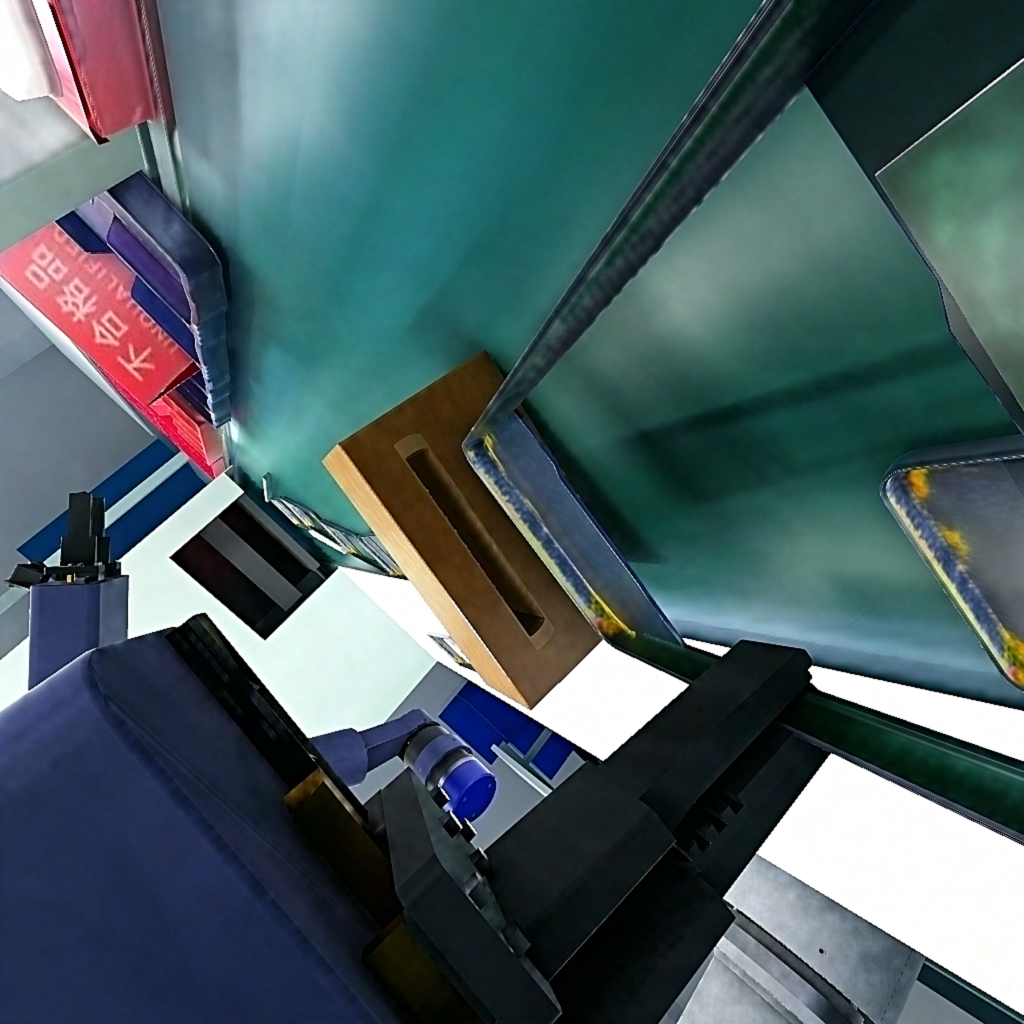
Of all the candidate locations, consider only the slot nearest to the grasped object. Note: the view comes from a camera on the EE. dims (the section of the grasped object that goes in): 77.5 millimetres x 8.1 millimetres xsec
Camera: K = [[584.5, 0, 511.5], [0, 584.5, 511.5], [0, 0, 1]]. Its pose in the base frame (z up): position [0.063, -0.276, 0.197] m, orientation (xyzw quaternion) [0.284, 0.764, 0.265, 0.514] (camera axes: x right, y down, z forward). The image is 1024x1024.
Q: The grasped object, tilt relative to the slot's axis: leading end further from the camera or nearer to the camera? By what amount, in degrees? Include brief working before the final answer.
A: If it were straight, the grasped object would be seen about 28° from end-on
It's seen about 14° from end-on
Its back end leans 28 - 14 = 14° nearer to the camera, so its leading end points further from the camera
Answer: 14° further
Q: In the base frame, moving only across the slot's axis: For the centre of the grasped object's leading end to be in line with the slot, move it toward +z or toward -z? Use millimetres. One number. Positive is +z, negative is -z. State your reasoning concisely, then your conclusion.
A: Move toward the bottom of the picture ≈ 0.7 mm, along [0.11, 0.70, 0.71]
Move further from the camera ≈ -9.5 mm, along [0.11, 0.70, -0.71]
z: 0.7 × 0.71 + -9.5 × -0.71 = 7.2 mm
Answer: 7.2
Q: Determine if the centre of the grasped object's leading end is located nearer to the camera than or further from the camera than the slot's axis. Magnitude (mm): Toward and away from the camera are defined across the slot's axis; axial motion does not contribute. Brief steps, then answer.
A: Leading end at [542, 541], slot at [479, 543]
Gap along the axis ≈ 29.8 mm
Pushed straight in, it lands at [504, 541]
Its miss has a component of 24.8 px further from the camera
Scale that way ≈ 2.6 px/mm
Offset = 24.8 / 2.6 = 9.5 mm
Answer: 9.5 mm further
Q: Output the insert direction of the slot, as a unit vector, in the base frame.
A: [0.99, -0.16, 0.00]
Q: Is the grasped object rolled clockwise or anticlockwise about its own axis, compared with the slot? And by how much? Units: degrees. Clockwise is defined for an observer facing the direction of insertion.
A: 1° anticlockwise
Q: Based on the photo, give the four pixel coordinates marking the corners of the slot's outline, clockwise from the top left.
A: [404, 458], [425, 444], [547, 621], [530, 637]
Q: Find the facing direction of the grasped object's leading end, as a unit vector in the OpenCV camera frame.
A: [-0.19, 0.05, 0.98]
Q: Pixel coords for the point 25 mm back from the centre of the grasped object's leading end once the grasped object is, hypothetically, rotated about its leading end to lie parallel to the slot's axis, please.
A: [584, 540]
